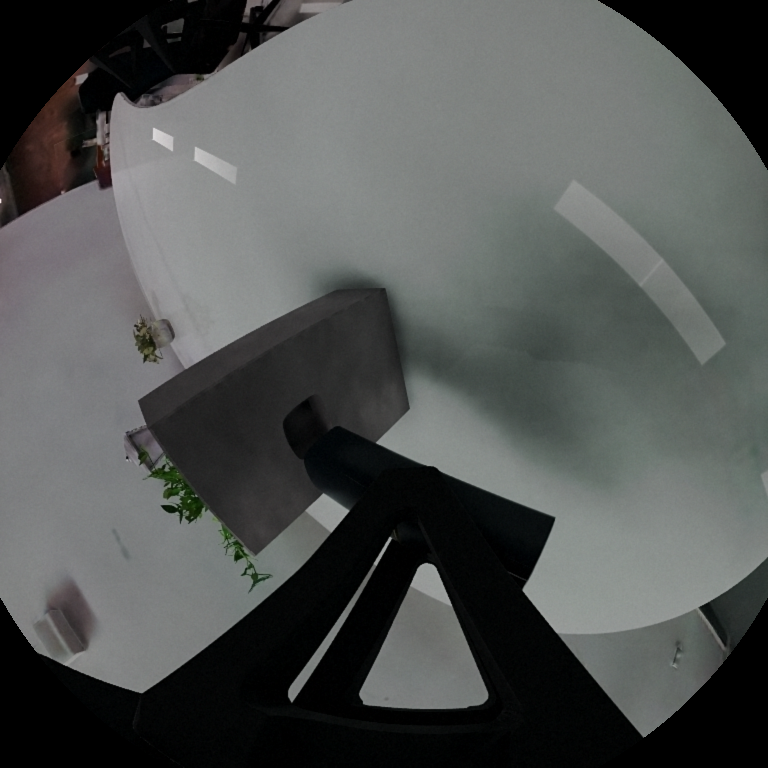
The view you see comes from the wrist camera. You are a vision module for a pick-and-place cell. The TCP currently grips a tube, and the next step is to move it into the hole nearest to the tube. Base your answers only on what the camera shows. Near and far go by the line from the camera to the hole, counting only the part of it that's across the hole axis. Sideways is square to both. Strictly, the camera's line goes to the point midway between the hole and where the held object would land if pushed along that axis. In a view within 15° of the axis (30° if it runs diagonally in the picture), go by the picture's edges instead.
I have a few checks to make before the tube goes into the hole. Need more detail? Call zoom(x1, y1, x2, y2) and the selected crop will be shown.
zoom(140, 330, 510, 700)
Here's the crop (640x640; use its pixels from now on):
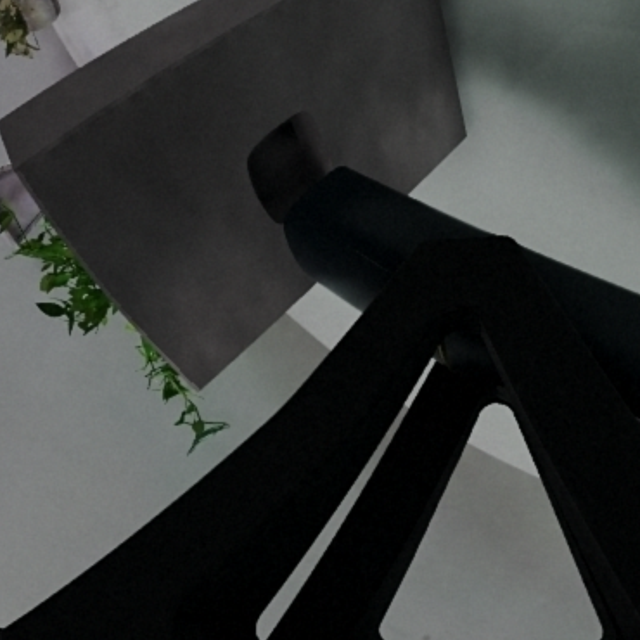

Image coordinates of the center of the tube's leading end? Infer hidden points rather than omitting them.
[326, 225]

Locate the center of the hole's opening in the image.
[292, 170]

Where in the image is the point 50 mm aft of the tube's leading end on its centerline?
[549, 345]

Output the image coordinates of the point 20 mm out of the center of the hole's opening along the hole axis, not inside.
[356, 201]

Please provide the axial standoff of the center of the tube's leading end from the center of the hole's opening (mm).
13.1 mm

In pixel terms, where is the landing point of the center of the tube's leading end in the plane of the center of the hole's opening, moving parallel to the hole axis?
[287, 203]

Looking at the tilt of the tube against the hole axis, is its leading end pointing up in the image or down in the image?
Up

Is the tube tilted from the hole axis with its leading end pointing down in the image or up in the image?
Up

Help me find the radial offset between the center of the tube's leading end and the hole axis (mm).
7.4 mm
